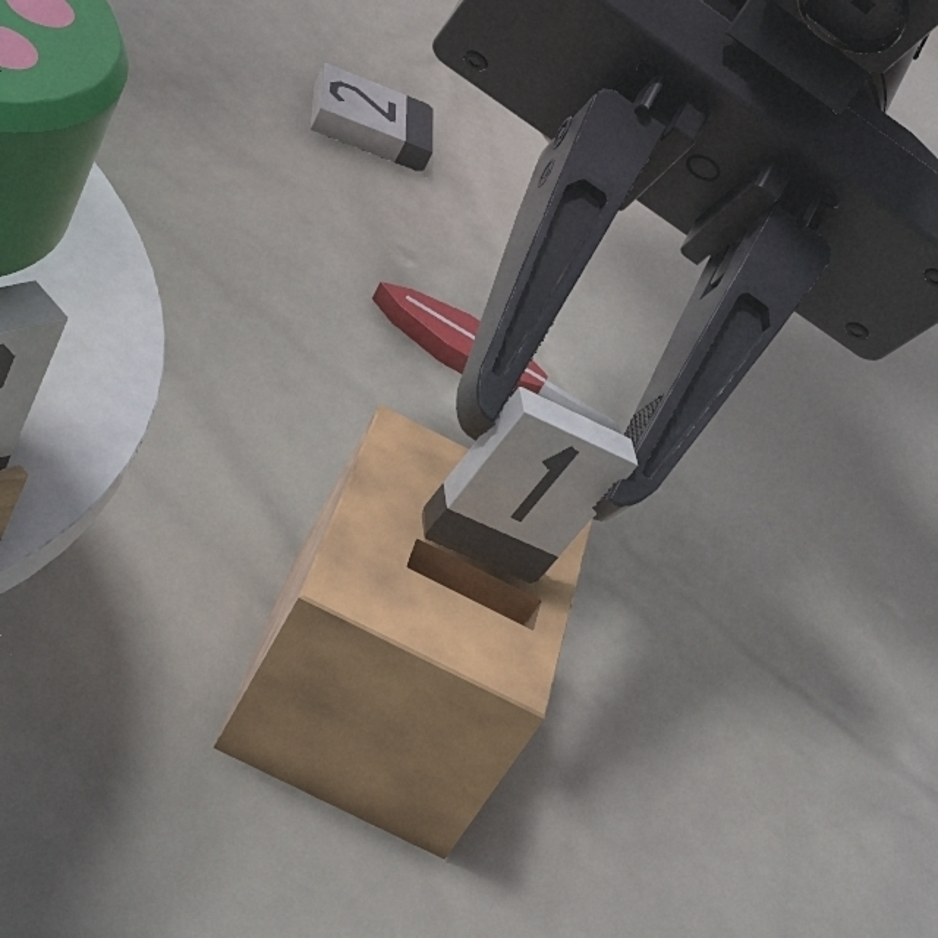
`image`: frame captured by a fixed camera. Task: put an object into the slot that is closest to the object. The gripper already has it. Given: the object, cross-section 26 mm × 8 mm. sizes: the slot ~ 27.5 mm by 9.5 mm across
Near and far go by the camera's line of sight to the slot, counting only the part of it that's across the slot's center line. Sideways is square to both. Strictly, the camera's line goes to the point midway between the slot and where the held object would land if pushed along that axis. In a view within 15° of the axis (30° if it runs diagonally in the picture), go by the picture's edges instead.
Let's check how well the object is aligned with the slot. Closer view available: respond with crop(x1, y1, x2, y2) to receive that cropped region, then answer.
crop(250, 320, 630, 700)
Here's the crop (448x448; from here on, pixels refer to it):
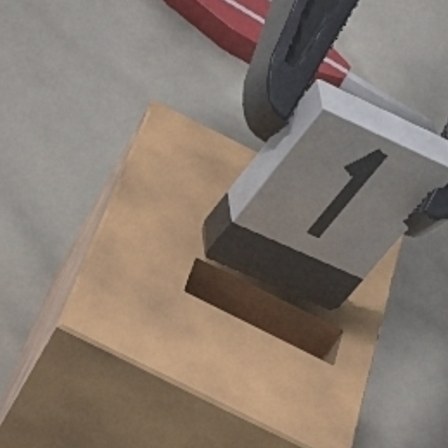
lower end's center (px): x=266, y=271
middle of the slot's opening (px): x=264, y=311
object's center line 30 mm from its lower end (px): x=370, y=146
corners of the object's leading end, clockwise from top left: x=198, y=228, x=327, y=283, x=333, y=314, x=202, y=259
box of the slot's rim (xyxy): [183, 256, 343, 366]
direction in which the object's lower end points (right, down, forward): [-0.55, 0.68, 0.49]
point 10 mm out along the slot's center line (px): x=290, y=270
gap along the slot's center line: 3.9 mm
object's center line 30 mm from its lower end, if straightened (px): x=347, y=143
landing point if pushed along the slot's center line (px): x=256, y=287
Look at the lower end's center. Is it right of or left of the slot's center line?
left
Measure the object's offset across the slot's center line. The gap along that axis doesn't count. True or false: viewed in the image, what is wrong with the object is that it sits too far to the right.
False
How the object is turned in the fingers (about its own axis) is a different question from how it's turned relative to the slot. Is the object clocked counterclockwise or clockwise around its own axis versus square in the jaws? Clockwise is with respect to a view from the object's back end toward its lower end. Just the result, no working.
counterclockwise
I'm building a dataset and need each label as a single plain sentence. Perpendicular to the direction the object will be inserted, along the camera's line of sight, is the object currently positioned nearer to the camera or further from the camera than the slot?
It is positioned further from the camera.
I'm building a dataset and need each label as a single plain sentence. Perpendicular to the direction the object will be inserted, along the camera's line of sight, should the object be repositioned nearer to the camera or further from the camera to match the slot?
It should be repositioned nearer to the camera.
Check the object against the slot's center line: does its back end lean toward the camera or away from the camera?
away
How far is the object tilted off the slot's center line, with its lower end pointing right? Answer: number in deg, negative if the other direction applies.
-6
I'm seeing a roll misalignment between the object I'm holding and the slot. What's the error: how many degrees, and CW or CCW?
17° CCW
